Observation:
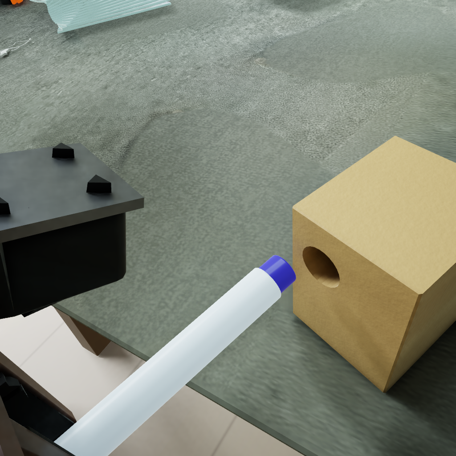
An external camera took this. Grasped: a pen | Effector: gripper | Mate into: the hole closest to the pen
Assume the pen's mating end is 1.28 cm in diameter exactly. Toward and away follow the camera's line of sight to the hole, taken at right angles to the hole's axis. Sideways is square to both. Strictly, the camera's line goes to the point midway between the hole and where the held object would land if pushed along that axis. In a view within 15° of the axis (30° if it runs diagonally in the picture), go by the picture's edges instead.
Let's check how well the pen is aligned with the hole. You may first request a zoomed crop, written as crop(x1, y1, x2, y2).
crop(160, 170, 400, 410)
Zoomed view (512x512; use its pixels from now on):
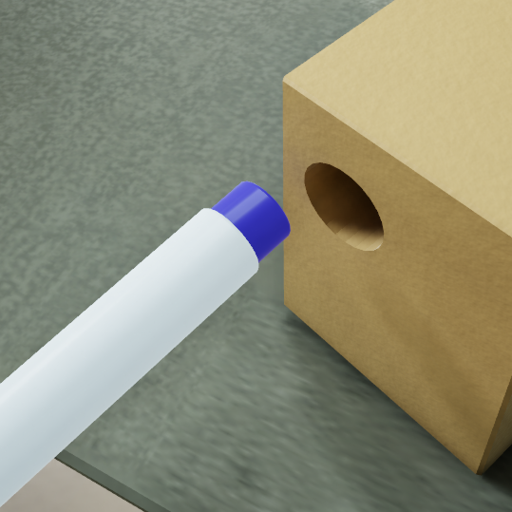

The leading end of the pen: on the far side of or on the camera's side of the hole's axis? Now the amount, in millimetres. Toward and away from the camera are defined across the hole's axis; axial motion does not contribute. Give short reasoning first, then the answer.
Leading end at (266, 207), hole at (342, 207)
Gap along the axis ≈ 7.8 mm
Pushed straight in, it lands at (301, 180)
Its miss has a component of 15.6 px away from the camera
Scale that way ≈ 2.99 px/mm
Offset = 15.6 / 2.99 = 5.2 mm
Final answer: far side, 5.2 mm

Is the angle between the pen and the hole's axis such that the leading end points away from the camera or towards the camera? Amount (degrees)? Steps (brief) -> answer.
Leading end at (266, 207)
30 mm back along its center line: (124, 333)
If it were straight, that would be at (117, 319)
The difference has a component of 3.9 px away from the camera
At about 1.57 px/mm, that's 3.9 / 1.57 = 2.5 mm
Its tail end leans asin(2.5 / 30) = 5° that way, so its leading end points towards the camera
Final answer: towards, 5°

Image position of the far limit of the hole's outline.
(322, 220)

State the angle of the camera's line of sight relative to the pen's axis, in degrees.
70°

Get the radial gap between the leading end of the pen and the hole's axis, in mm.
8.9 mm
